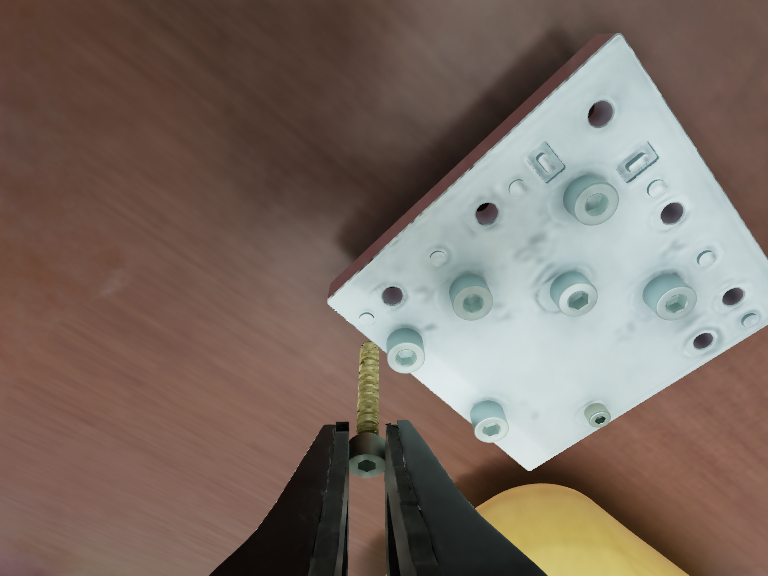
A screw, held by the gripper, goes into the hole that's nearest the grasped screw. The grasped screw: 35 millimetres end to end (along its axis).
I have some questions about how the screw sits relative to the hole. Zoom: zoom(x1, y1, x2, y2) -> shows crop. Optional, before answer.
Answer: zoom(260, 210, 480, 430)
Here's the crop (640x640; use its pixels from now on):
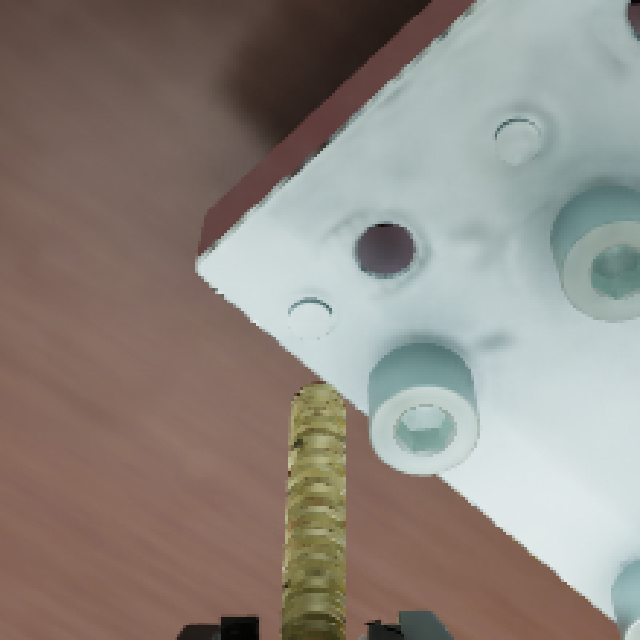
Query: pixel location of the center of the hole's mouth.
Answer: (385, 250)
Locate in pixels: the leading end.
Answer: (318, 396)
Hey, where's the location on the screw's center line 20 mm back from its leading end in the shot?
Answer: (315, 572)
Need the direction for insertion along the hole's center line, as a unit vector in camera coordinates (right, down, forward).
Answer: [-0.01, -0.46, 0.89]
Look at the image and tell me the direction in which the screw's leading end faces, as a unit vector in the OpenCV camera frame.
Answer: [-0.01, -0.58, 0.81]
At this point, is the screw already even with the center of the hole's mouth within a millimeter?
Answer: no
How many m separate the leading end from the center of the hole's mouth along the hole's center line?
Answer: 0.0305 m
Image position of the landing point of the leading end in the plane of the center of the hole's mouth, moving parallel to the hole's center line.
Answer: (322, 236)
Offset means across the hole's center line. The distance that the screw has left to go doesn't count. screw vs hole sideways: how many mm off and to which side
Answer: 7.0 mm, left
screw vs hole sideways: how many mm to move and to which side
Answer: 7.0 mm, right
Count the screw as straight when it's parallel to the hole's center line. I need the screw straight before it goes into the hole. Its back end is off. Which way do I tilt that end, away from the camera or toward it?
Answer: Toward the camera.
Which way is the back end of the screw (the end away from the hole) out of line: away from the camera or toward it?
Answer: Away from the camera
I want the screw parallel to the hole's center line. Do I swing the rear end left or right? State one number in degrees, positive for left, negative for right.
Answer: 0
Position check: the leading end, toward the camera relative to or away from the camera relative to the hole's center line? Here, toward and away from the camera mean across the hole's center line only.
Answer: toward
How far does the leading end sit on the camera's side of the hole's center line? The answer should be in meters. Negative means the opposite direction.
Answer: 0.0019
